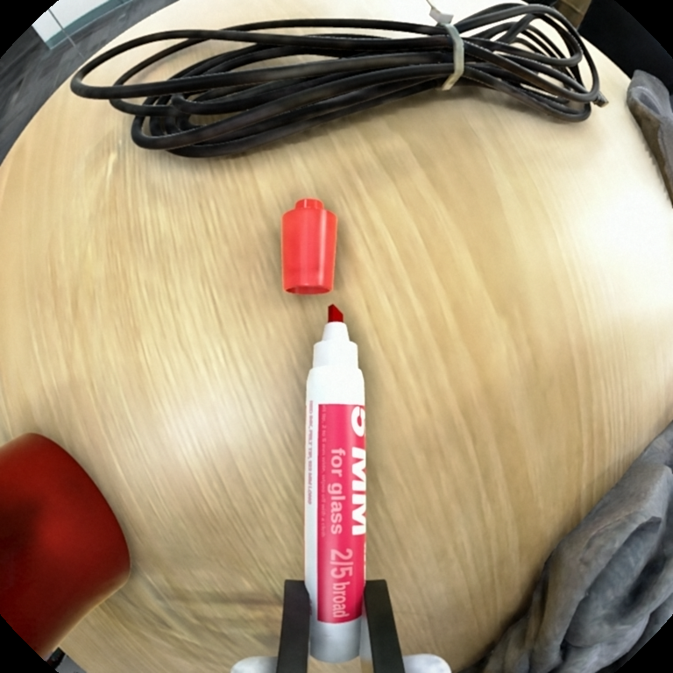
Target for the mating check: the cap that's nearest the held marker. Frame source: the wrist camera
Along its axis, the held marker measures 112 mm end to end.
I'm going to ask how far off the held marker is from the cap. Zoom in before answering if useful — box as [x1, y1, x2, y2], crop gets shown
[250, 280, 400, 430]
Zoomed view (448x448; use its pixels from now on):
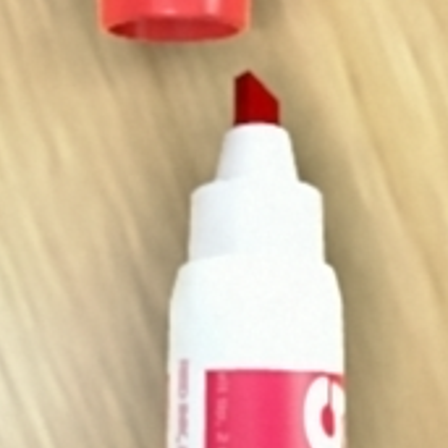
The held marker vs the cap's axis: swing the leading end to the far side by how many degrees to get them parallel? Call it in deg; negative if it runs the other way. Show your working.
If it were straight, the held marker would be seen about 82° from end-on
It's seen about 66° from end-on
Its rear end leans 82 - 66 = 16° to the near side, so its leading end points to the far side
Final answer: -16
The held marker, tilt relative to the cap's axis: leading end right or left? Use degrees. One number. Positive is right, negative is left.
1
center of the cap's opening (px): (173, 29)
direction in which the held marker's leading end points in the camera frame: [0.00, -0.95, 0.32]
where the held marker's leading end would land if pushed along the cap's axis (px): (250, 36)
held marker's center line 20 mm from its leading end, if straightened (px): (250, 269)
